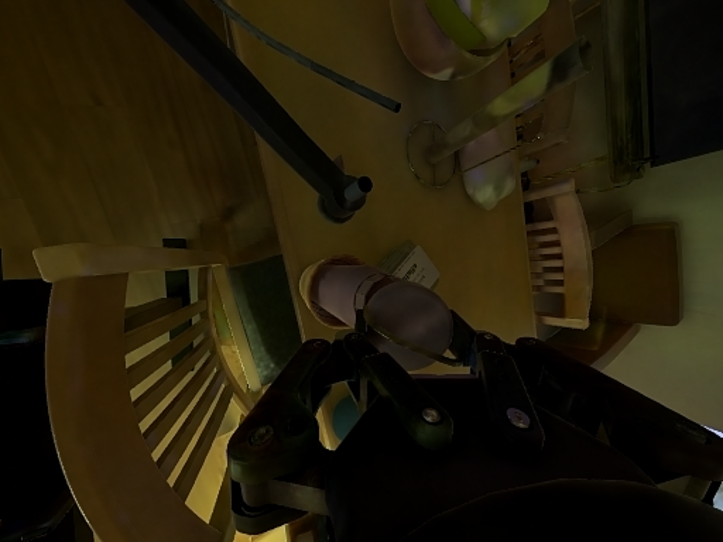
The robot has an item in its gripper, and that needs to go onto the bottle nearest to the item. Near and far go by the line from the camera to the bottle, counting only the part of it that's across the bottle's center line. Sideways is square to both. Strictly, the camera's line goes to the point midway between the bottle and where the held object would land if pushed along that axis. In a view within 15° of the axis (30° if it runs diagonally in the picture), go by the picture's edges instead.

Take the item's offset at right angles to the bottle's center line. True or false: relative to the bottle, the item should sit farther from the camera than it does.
True
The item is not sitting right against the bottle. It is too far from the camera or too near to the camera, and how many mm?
Too near to the camera, by 7.0 mm.
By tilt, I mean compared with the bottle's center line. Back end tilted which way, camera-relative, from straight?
Toward the camera.
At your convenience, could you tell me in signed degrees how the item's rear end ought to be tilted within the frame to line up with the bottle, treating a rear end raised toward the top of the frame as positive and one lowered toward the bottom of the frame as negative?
+14°
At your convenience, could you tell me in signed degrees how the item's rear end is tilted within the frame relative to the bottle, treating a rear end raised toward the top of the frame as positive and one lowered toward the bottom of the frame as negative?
-14°
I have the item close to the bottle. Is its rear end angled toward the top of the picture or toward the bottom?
Bottom
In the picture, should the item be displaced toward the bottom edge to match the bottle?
No
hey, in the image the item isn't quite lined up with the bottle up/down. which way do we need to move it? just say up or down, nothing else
up
